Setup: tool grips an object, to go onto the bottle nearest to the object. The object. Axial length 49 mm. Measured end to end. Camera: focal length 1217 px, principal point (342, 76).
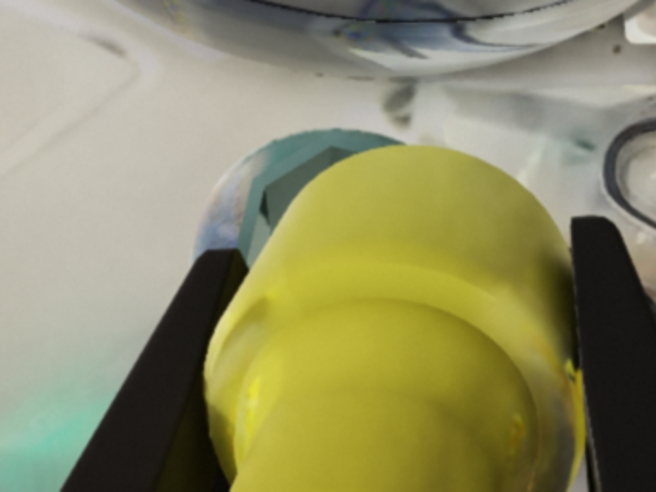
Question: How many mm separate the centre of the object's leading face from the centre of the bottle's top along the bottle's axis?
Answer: Can't tell exactly when looking along the axis: probably 5 to 18 mm. A side view would settle it.

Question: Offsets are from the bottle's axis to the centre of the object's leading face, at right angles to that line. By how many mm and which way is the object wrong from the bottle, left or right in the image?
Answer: 6.2 mm right

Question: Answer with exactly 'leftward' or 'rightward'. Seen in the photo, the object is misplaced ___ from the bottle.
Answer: rightward
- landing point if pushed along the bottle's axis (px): (413, 307)
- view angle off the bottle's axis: 11.6 deg
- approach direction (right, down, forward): [-0.03, 0.33, 0.94]

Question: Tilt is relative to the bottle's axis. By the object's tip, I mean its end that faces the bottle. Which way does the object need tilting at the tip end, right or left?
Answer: Left
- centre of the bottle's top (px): (349, 244)
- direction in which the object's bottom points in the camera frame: [0.16, -0.23, 0.96]

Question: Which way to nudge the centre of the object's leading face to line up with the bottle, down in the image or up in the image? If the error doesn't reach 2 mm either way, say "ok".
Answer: up
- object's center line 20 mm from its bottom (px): (394, 398)
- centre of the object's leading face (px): (421, 292)

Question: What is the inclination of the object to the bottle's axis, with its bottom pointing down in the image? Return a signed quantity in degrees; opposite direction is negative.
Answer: -32.2
